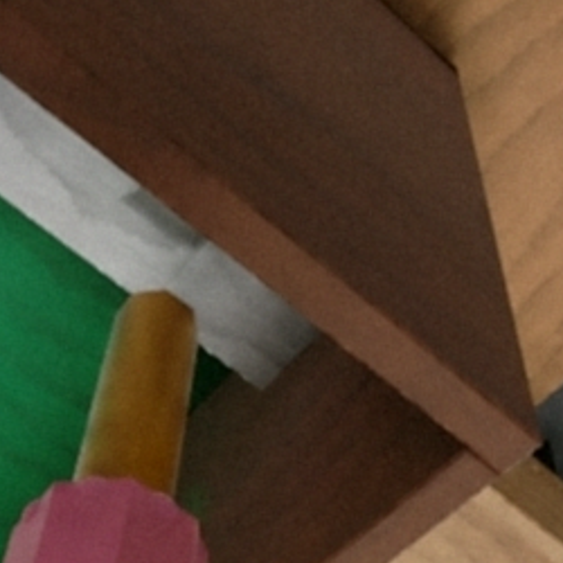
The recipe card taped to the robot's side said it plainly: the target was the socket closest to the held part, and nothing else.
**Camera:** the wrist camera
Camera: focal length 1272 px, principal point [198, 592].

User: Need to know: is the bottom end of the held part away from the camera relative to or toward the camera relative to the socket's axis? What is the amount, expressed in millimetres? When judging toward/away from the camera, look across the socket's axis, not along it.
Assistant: 4 mm toward

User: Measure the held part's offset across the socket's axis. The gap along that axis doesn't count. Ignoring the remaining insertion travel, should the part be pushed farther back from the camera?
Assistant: Yes.

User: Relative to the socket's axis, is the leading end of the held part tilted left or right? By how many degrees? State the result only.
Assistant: 0.8° right

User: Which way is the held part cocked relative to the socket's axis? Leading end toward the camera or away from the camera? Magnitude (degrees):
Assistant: 0.1° away
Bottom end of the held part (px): [161, 306]
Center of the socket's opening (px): [186, 193]
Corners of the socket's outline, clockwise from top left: [179, 133], [247, 189], [192, 249], [125, 197]
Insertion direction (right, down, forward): [0.07, -0.67, 0.74]
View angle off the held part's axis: 29.9°
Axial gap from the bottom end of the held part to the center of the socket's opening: 28 mm
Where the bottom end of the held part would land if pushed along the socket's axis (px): [187, 157]
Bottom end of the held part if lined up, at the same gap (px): [160, 346]
